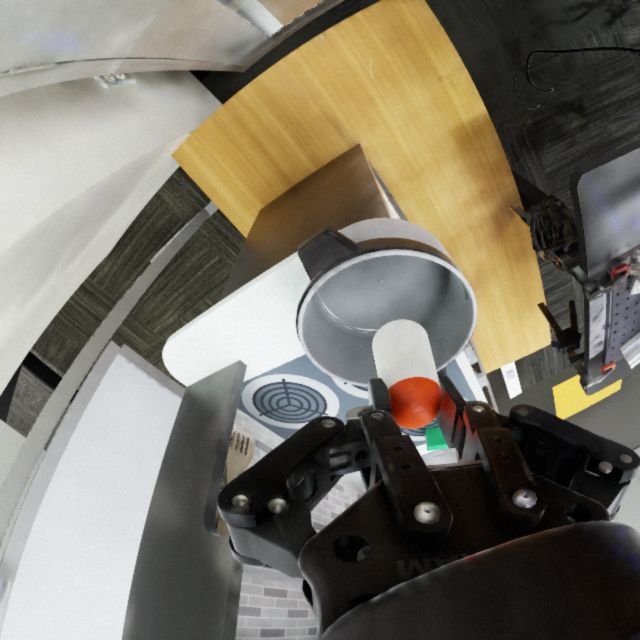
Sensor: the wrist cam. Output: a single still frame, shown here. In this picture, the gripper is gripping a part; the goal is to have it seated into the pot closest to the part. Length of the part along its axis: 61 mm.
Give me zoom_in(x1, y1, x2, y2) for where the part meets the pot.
zoom_in(220, 100, 590, 470)
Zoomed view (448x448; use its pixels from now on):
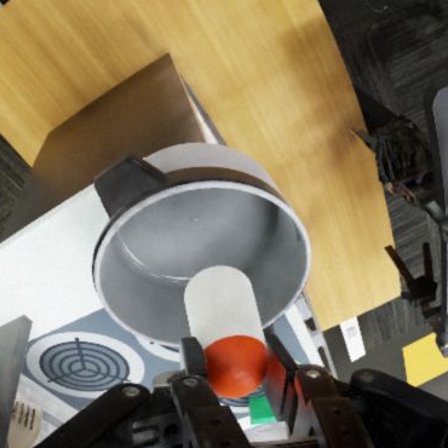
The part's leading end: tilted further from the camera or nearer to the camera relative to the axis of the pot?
Further
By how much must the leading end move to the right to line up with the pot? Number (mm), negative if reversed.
-5.2
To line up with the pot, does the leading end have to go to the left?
Yes
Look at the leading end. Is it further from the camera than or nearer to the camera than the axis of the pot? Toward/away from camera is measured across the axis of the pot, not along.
Nearer
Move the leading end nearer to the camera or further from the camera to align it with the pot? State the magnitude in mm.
14.5 mm further
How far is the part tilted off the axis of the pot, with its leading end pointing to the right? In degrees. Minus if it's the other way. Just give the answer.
-1.3
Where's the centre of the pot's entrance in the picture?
(205, 281)
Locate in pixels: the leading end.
(217, 291)
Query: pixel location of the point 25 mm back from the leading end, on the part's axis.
(225, 325)
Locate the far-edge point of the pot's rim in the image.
(217, 343)
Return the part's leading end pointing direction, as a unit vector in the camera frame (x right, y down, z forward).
[0.05, -0.55, 0.83]
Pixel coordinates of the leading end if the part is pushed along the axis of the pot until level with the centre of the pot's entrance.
(211, 260)
